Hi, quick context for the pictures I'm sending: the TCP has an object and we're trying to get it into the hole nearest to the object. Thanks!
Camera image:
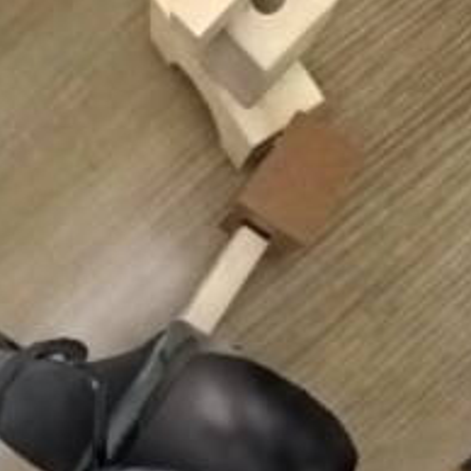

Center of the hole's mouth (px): (255, 230)
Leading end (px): (252, 235)
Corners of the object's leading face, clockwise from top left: (237, 229), (244, 225), (269, 242), (260, 245)
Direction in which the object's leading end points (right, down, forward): [0.55, -0.84, 0.01]
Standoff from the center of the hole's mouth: 1.3 mm
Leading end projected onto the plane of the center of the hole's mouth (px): (255, 232)

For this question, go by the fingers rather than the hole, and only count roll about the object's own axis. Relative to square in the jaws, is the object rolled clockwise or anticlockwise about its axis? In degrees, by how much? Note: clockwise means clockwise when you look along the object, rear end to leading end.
Hard to tell from this view: probably between 21° clockwise and 17° anticlockwise. I'd look again from closer, or from another side.

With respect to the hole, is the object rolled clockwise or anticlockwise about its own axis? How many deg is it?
Can't tell exactly from this view: probably between 31° clockwise and 7° anticlockwise. I'd look again from closer, or from another side.

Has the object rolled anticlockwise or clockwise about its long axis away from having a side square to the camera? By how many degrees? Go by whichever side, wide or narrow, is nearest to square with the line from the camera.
Can't tell exactly from this view: probably between 35° clockwise and 3° anticlockwise. I'd look again from closer, or from another side.

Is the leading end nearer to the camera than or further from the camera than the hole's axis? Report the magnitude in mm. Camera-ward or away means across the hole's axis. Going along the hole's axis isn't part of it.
Unclear from this view: probably between 4.0 mm nearer and 11.0 mm further. A closer look or another angle would help.

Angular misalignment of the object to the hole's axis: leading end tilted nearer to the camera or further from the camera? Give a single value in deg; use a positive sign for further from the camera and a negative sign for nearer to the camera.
2
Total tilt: 2°
